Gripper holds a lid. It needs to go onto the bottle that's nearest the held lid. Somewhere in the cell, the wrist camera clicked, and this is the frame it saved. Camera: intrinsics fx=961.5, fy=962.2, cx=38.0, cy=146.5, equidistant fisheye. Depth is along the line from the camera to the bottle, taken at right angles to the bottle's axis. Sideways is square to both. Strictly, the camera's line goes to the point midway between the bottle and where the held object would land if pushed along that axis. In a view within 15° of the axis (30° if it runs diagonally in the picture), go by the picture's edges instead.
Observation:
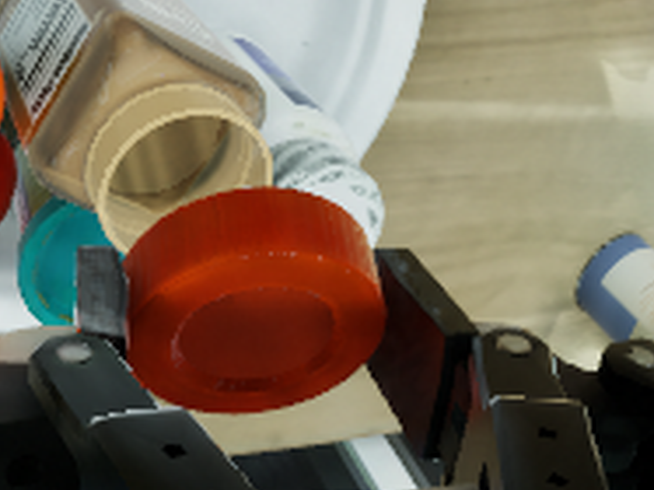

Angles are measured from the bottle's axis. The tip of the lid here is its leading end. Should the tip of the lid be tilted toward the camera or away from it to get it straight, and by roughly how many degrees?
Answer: Away from the camera, 4.1°

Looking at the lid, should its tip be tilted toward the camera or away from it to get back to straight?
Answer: away

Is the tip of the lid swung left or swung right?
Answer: It's swung right.

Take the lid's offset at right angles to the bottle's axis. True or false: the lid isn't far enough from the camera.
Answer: True
